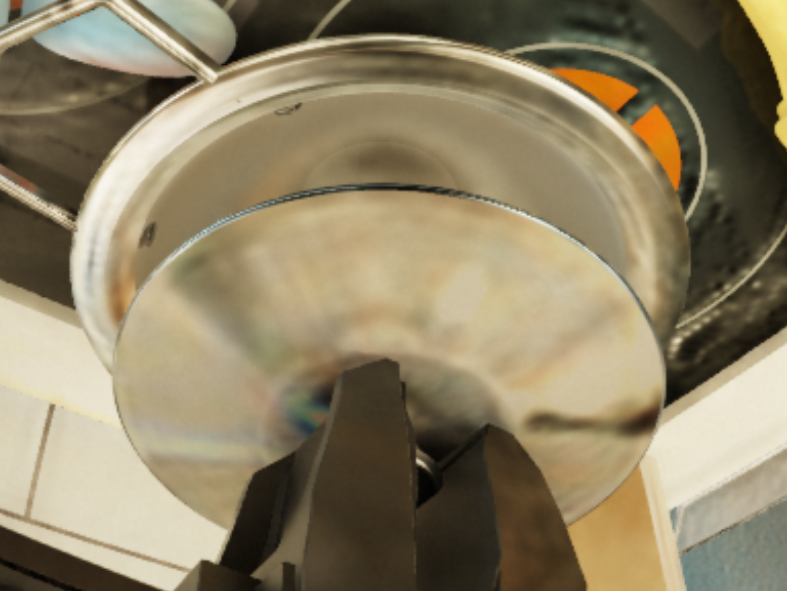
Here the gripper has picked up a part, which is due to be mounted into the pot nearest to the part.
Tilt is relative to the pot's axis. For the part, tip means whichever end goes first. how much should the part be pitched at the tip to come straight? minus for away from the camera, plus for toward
+5°
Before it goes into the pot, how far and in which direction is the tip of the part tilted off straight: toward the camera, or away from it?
5° away from the camera
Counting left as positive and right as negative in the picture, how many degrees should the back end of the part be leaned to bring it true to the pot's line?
-2°
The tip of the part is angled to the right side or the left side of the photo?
It is angled to the right side.
